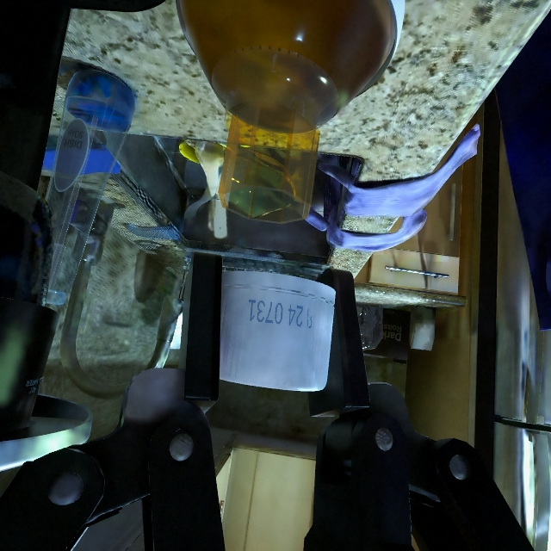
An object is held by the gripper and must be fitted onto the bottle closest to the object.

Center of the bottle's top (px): x=264, y=206
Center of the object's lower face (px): x=276, y=284
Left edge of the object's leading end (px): x=218, y=276
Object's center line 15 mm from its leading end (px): x=269, y=342
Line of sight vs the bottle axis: 67.8°
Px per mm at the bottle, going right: 3.7
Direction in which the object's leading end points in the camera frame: [0.13, -0.97, 0.20]
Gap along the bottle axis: 20.4 mm
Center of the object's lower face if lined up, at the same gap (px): x=252, y=280
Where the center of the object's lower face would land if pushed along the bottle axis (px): x=287, y=211

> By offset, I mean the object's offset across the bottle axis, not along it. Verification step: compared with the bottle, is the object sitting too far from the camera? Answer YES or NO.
YES

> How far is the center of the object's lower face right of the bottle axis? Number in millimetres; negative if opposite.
6.3

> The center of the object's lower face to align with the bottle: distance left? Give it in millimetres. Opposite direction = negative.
6.3

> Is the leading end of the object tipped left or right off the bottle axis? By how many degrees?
0.7° left

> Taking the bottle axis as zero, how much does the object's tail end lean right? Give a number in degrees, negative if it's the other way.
0.7
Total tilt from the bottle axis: 1.2°
